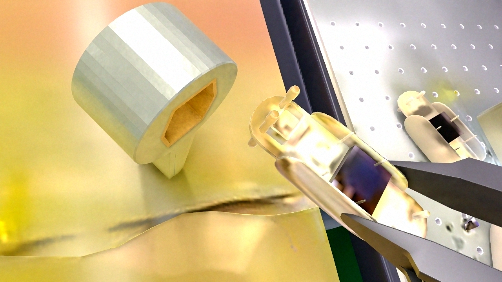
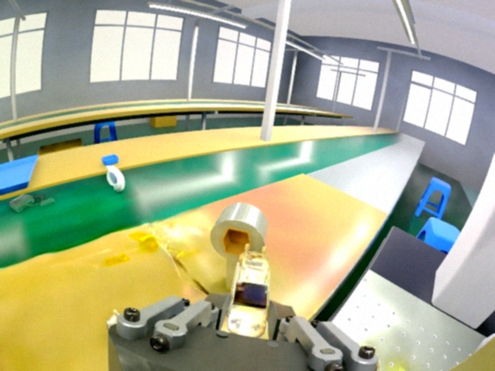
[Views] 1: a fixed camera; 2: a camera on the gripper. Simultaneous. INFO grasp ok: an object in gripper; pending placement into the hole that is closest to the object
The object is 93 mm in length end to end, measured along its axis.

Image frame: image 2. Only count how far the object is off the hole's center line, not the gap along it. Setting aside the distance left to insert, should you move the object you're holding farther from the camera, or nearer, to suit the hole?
Farther
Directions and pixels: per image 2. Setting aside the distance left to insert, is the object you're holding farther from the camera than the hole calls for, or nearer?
Nearer
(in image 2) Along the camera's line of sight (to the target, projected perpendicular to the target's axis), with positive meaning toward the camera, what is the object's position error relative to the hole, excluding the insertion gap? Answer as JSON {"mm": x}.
{"mm": 11}
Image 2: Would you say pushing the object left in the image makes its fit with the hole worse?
No
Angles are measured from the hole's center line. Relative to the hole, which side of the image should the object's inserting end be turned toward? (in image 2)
Right
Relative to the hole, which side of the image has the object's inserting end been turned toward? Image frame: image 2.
Left
